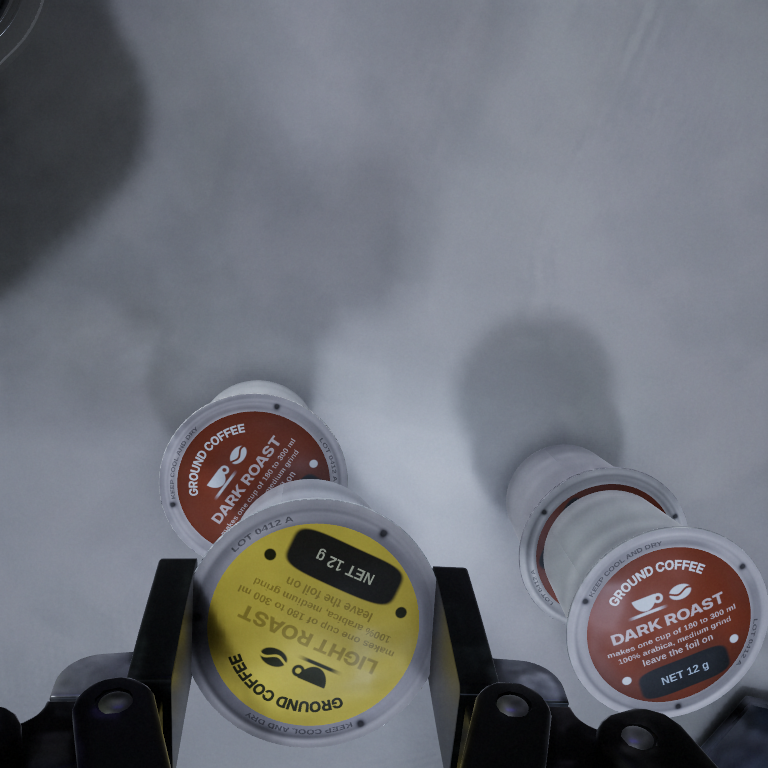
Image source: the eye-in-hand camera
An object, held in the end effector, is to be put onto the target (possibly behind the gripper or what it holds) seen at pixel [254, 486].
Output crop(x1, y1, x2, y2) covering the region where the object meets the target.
crop(60, 350, 470, 760)
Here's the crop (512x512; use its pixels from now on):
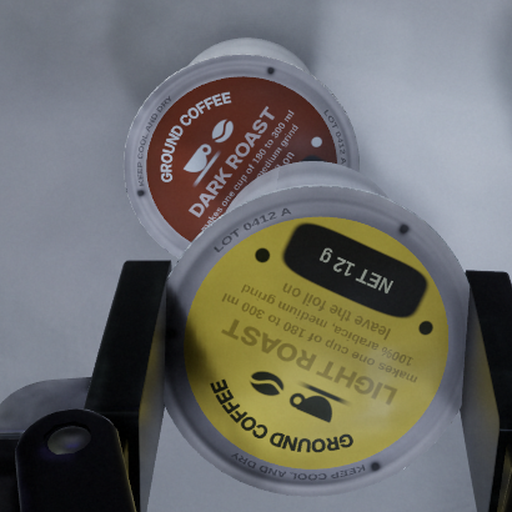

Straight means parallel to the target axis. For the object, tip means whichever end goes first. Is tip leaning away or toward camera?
away

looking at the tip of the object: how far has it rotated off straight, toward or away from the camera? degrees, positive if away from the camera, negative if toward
+6°

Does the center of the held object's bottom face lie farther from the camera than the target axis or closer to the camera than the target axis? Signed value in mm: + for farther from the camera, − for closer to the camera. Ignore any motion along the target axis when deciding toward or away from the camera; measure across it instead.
+7

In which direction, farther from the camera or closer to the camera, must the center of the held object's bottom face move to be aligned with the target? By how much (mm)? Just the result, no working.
7 mm closer
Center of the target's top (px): (243, 170)
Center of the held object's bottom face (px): (311, 253)
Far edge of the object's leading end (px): (310, 344)
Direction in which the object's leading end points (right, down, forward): [-0.10, -0.13, 0.99]
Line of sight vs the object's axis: 18°
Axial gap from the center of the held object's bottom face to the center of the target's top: 28 mm
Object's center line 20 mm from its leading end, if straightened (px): (314, 299)
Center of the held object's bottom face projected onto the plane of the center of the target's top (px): (307, 199)
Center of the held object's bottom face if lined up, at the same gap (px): (239, 221)
